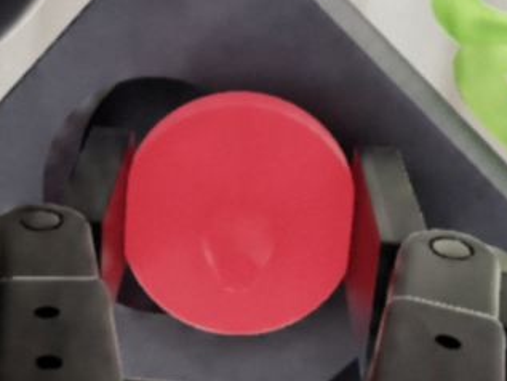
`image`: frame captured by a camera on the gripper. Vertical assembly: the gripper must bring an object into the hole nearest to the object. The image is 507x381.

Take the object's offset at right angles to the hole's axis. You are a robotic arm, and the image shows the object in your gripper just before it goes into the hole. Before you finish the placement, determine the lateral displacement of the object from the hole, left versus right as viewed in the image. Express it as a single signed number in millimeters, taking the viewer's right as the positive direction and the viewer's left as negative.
+15.2 mm
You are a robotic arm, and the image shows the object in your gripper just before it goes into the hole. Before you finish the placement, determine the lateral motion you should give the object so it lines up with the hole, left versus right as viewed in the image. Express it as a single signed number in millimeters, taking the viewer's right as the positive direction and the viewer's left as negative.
-15.2 mm
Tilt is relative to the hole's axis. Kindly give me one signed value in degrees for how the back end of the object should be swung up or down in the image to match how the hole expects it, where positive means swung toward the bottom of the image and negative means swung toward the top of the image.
-2°
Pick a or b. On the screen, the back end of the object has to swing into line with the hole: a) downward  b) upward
b
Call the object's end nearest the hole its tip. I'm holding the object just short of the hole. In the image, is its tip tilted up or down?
Up
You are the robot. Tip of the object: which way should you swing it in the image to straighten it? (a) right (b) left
a
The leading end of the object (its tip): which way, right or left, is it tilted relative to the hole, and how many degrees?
Left, 10°
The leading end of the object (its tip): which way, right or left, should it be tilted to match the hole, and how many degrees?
Right, 10°
